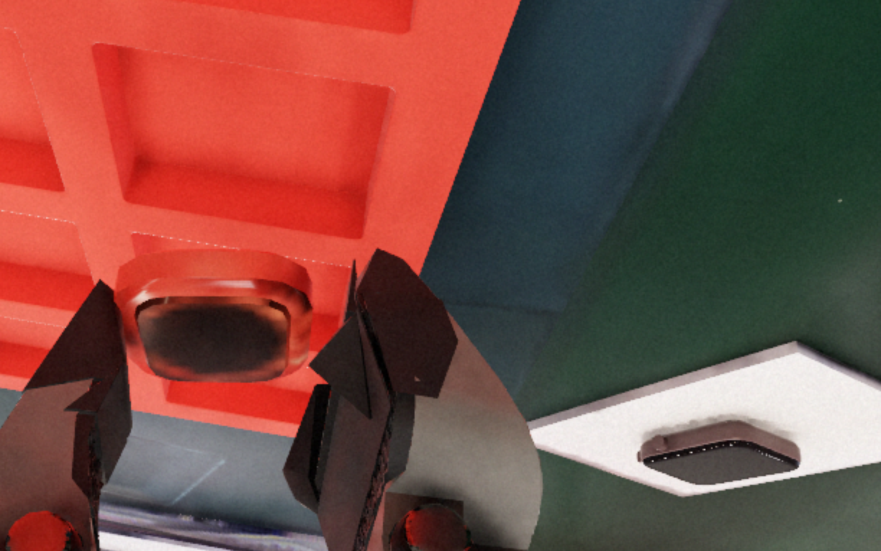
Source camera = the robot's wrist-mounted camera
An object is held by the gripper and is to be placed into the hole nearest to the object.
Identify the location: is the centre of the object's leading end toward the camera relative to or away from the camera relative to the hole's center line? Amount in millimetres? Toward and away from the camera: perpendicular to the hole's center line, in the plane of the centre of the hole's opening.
away, 0.7 mm
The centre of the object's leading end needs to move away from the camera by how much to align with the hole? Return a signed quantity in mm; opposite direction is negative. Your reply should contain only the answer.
-0.7
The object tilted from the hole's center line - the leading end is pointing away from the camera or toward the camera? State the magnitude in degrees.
away, 3°
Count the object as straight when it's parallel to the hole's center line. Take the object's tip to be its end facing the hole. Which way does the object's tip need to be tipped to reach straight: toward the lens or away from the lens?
Toward the lens, by 3°.
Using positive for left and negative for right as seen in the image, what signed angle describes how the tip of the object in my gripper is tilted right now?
8°
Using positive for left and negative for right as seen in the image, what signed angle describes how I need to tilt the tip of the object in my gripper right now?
-8°
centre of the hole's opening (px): (241, 154)
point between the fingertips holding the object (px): (219, 312)
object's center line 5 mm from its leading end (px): (215, 322)
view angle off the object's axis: 62°
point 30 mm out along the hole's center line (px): (214, 294)
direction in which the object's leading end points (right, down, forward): [0.02, -0.86, 0.51]
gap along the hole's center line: 30.0 mm
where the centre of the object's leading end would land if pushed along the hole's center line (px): (243, 156)
